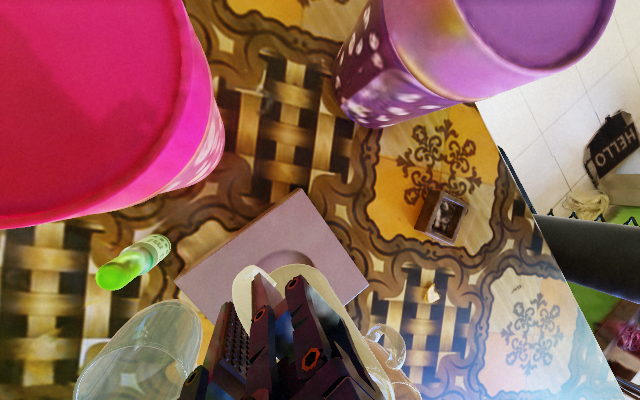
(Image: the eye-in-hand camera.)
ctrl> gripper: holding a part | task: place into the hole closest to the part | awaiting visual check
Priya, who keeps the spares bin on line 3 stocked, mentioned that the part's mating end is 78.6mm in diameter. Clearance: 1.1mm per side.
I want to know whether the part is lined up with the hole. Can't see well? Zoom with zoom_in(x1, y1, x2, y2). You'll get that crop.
zoom_in(190, 220, 370, 400)
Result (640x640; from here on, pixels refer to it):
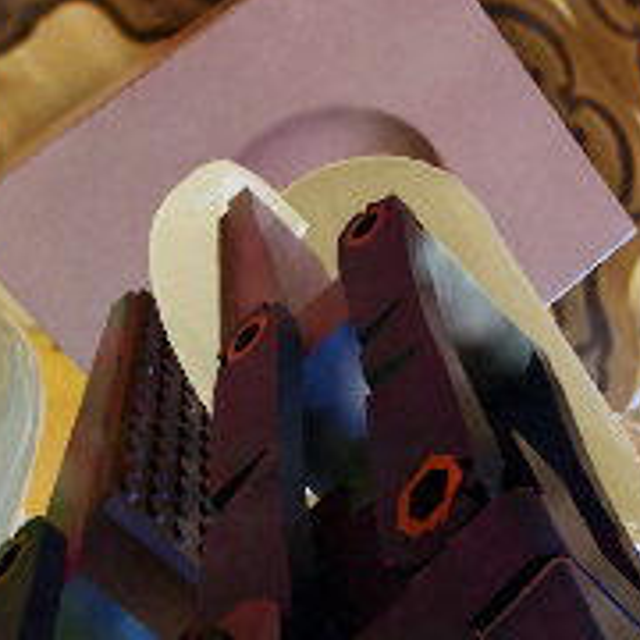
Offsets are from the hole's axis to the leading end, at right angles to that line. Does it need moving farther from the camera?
No.
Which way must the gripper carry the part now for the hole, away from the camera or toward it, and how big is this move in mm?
Toward the camera, 5 mm.
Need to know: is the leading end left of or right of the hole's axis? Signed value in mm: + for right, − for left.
4
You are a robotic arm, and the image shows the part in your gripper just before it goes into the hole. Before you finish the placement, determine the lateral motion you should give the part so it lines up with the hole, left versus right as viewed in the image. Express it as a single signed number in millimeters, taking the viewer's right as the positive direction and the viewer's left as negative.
-4 mm
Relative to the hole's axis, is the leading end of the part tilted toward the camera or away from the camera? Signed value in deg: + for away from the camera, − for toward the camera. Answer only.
-2
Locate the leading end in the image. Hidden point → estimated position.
(368, 291)
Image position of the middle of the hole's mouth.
(334, 231)
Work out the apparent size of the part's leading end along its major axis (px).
293
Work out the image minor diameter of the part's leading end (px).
255
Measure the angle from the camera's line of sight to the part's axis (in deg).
30
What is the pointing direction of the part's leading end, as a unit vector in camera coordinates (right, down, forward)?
[-0.27, -0.11, 0.96]
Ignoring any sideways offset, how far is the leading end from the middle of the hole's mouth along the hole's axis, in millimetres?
Unclear from this far: roughly 12 to 43 mm. A closer look would settle it.
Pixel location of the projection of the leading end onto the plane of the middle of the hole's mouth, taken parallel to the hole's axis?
(351, 242)
